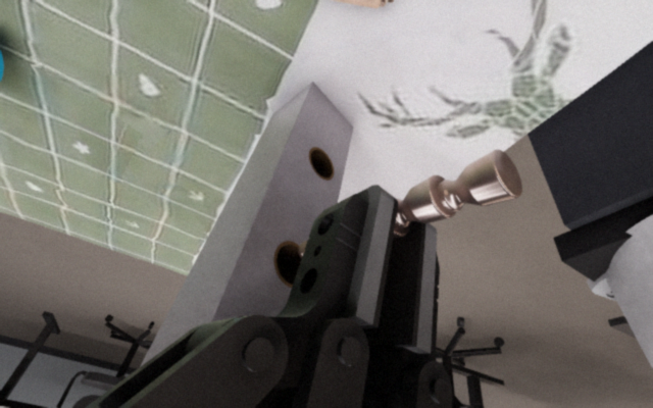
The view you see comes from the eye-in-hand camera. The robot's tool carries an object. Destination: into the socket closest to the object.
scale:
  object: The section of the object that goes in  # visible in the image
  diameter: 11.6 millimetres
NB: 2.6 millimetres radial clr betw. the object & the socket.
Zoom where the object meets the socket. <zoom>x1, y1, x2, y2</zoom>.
<zoom>250, 200, 360, 310</zoom>
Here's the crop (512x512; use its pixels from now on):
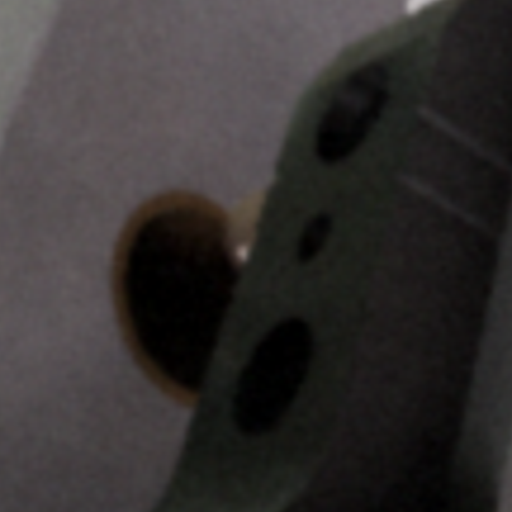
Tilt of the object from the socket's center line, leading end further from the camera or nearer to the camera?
Further
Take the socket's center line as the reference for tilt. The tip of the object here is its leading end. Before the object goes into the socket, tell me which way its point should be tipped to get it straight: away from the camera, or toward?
Toward
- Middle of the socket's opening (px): [198, 298]
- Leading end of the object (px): [261, 242]
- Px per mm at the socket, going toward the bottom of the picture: 11.4
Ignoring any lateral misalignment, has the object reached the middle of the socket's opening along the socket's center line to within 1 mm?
No
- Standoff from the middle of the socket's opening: 9 mm
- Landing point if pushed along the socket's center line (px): [186, 271]
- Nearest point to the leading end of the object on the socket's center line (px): [274, 270]
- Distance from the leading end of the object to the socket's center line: 3 mm
